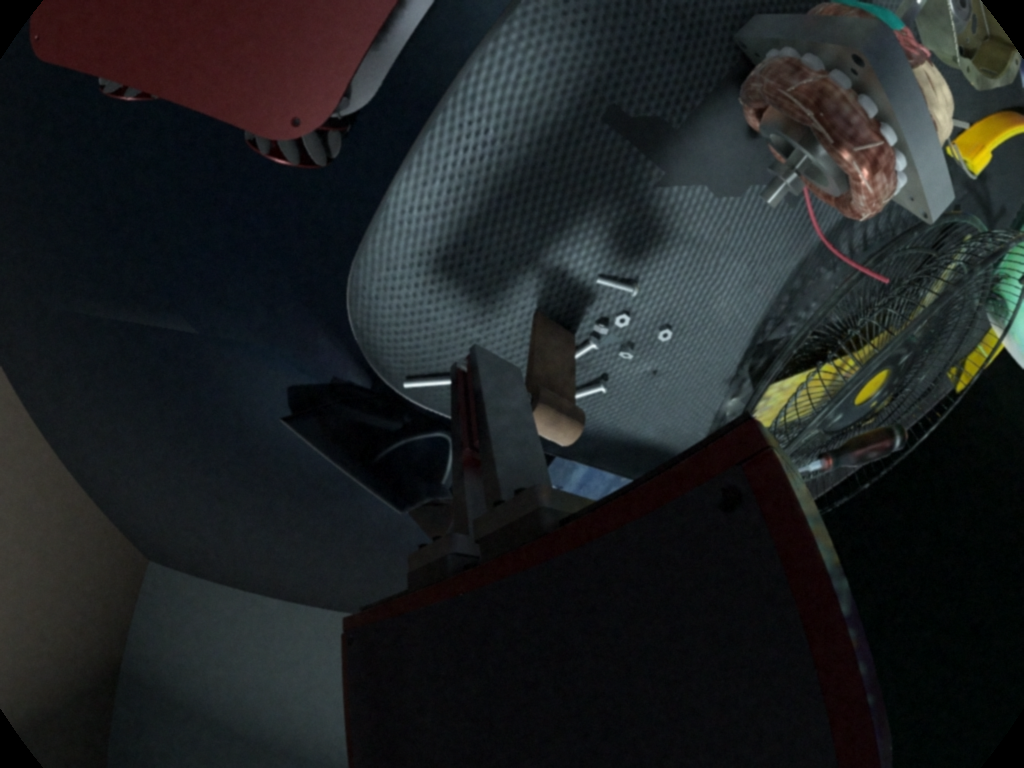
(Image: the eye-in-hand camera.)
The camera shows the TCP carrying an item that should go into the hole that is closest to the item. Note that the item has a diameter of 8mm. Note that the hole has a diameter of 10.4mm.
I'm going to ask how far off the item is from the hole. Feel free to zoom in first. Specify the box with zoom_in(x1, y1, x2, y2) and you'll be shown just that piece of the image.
zoom_in(480, 360, 580, 460)
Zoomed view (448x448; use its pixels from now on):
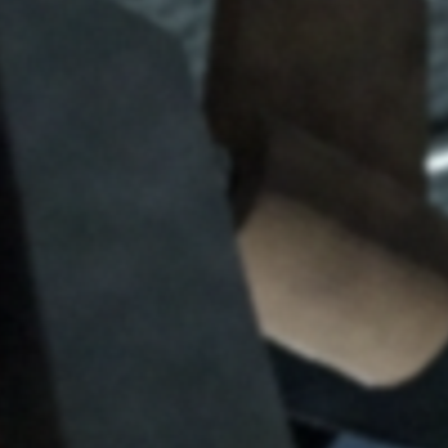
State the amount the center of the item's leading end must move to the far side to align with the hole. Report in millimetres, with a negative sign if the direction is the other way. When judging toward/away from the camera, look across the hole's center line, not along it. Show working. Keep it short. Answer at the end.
Leading end at (210, 189), hole at (203, 193)
Gap along the axis ≈ 0.6 mm
Pushed straight in, it lands at (215, 191)
Its miss has a component of 10.0 px to the near side
Scale that way ≈ 5.29 px/mm
Offset = 10.0 / 5.29 = 1.9 mm
=> 1.9
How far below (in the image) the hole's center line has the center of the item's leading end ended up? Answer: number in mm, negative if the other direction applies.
-0.7
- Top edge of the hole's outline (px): (228, 144)
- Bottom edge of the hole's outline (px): (178, 242)
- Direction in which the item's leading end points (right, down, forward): [0.73, 0.45, 0.51]
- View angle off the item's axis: 57°
